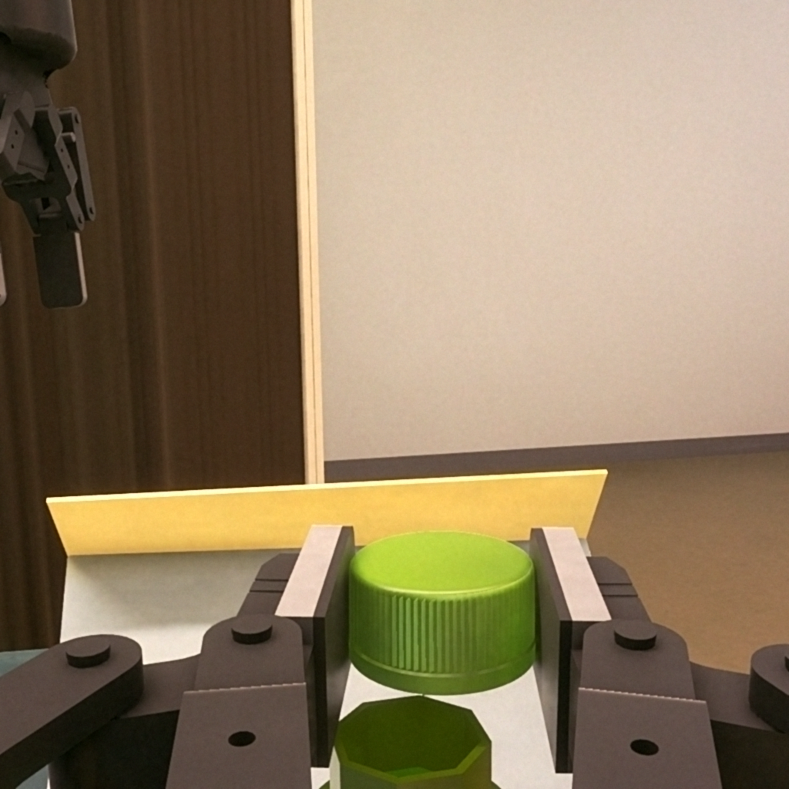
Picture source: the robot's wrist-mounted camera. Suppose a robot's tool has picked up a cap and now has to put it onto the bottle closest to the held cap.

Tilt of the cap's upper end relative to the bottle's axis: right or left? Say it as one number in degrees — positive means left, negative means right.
0
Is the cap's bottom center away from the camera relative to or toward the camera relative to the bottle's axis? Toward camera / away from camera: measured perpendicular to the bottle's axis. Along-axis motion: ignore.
Away
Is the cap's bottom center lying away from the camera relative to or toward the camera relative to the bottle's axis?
Away
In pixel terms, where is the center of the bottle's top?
(409, 735)
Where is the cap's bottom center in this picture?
(441, 650)
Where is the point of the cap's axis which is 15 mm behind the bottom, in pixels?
(441, 562)
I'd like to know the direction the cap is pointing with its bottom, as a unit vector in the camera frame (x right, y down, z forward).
[0.01, 0.98, 0.18]
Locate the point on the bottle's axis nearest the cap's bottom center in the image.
(408, 687)
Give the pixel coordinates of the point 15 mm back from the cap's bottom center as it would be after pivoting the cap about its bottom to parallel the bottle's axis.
(441, 563)
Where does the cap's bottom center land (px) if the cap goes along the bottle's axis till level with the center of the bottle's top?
(441, 695)
